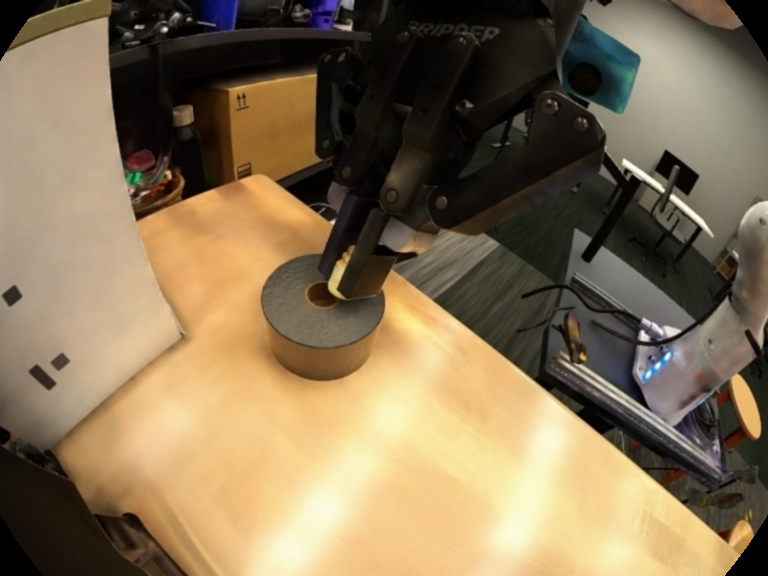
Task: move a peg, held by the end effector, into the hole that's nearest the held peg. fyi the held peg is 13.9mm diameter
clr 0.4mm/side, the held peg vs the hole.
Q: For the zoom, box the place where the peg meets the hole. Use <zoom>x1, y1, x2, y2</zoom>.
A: <zoom>290, 230, 410, 350</zoom>
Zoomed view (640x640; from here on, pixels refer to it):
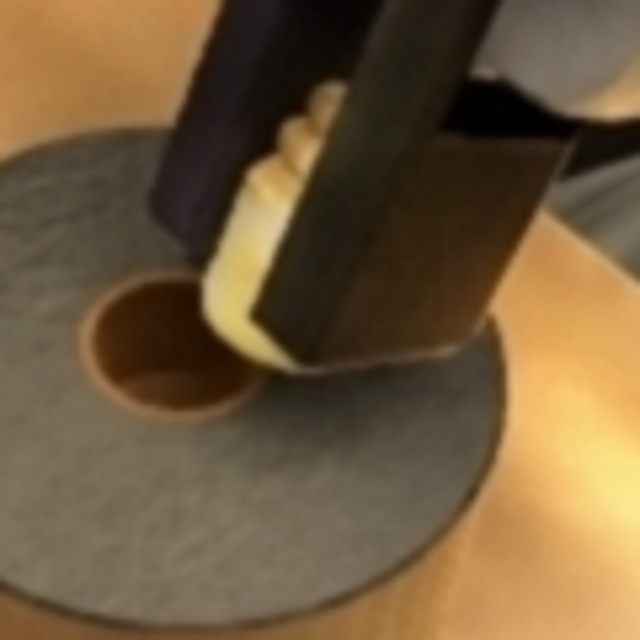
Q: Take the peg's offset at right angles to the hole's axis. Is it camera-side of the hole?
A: Yes.
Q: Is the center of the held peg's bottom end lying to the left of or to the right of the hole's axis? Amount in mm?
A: 8.0 mm right
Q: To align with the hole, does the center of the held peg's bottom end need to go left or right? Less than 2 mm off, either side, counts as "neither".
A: Left
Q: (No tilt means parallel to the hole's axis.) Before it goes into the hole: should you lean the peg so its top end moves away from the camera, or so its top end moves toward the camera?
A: toward
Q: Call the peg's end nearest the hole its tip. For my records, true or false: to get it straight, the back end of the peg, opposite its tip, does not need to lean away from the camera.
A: True
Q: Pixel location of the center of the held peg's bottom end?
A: (277, 328)
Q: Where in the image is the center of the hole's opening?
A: (178, 342)
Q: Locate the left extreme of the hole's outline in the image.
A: (92, 334)
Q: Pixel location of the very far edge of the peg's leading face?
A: (272, 287)
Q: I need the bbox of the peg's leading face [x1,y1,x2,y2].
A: [198, 282, 354, 378]
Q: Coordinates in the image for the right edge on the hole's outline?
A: (265, 351)
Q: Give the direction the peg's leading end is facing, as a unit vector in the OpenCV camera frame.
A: [-0.39, 0.82, 0.41]
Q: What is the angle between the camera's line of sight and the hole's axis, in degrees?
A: 41.5
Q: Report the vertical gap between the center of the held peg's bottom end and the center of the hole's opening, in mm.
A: 4.9
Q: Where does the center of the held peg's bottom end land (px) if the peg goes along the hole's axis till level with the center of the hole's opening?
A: (271, 367)
